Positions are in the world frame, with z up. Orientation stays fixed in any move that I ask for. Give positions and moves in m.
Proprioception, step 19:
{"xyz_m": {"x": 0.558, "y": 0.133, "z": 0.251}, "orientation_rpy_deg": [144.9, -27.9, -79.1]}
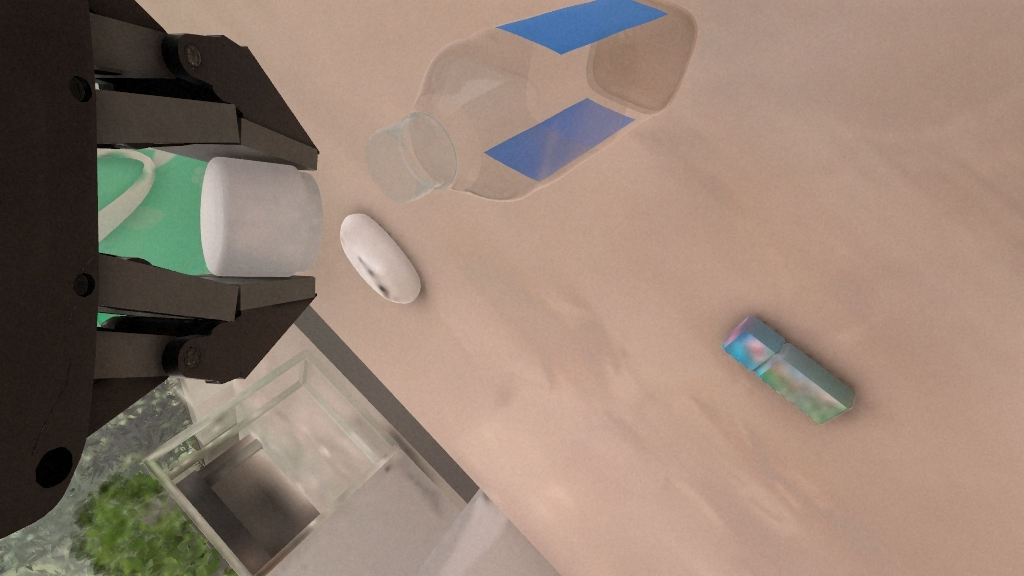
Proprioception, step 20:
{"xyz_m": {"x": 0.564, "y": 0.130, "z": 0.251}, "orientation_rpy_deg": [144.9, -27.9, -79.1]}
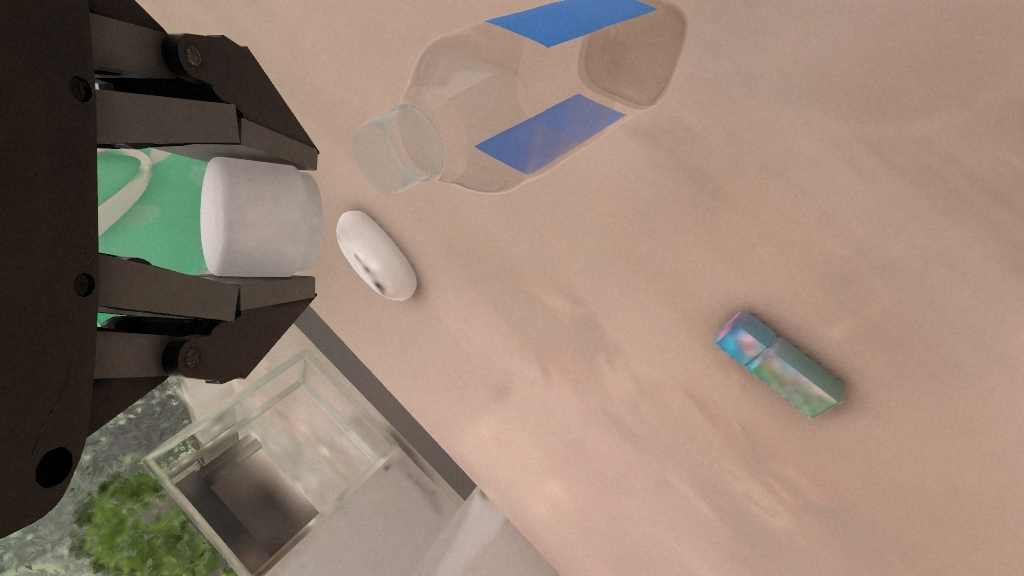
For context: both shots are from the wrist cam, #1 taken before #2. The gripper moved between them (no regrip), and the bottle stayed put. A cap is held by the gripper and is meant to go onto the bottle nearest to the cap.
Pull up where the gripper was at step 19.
{"x": 0.558, "y": 0.133, "z": 0.251}
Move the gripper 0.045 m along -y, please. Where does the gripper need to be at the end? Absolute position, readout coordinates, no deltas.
{"x": 0.564, "y": 0.085, "z": 0.251}
